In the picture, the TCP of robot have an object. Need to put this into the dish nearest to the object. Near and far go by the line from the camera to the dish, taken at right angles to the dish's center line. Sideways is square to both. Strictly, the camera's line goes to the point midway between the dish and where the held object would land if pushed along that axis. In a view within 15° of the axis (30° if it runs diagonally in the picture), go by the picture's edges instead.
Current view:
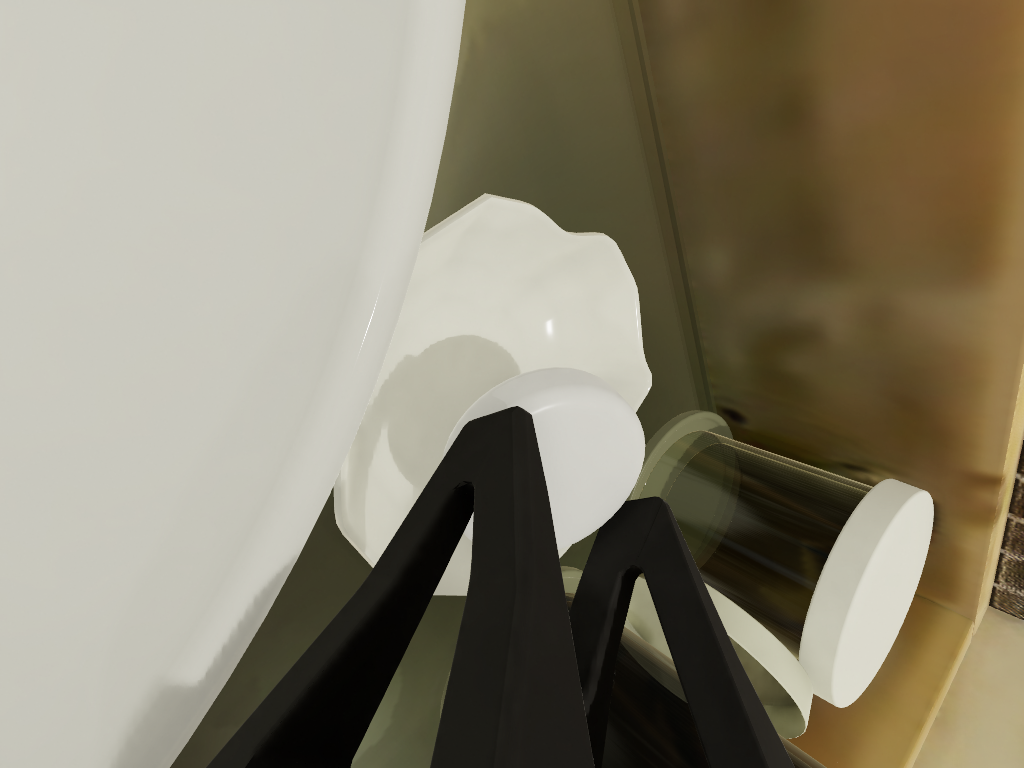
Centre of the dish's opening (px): [523, 410]
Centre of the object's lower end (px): [533, 448]
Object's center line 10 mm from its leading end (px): [551, 476]
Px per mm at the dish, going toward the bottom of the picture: 4.2
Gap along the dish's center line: 11.1 mm
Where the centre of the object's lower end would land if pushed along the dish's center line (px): [502, 433]

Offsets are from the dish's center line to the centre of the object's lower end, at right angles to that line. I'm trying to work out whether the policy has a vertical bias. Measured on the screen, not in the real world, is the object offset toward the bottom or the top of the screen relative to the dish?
Bottom

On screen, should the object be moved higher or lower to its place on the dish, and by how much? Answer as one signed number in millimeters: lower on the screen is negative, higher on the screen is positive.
+7.0 mm

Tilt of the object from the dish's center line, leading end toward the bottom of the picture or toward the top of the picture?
Up

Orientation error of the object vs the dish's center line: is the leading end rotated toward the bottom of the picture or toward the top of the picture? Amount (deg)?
21 deg up

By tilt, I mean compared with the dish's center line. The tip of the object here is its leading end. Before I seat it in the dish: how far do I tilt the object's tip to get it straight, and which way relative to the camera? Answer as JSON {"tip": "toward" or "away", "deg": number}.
{"tip": "toward", "deg": 9}

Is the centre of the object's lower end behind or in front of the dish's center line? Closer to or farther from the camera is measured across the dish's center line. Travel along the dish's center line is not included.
In front

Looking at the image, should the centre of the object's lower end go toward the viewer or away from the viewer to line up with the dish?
Away
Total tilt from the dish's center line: 23 deg
